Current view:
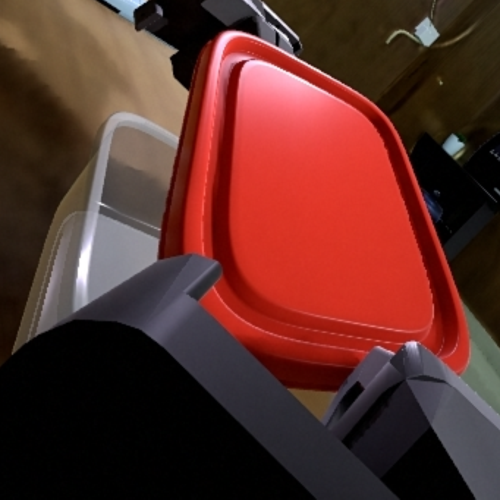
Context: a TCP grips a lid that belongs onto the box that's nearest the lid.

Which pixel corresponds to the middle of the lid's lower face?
[319, 181]

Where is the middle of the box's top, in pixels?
[220, 245]

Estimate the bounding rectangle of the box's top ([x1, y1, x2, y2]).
[46, 93, 369, 450]

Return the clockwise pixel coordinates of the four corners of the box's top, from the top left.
[109, 93], [277, 197], [369, 450], [46, 395]

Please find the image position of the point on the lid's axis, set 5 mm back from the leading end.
[327, 174]

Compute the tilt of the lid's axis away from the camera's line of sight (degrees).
56.2

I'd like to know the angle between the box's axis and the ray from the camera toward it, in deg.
63.5

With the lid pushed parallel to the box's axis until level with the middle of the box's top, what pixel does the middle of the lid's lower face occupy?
[232, 267]

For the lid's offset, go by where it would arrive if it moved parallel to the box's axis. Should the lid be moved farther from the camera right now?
Yes

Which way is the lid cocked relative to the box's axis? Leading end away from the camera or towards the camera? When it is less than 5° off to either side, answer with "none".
away

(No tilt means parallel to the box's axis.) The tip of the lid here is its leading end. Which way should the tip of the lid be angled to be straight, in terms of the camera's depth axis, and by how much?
Toward the camera, 20.4°

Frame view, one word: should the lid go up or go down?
up

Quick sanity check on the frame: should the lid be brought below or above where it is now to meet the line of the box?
Above

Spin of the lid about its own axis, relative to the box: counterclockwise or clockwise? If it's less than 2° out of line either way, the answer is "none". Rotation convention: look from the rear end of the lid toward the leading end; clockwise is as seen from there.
none
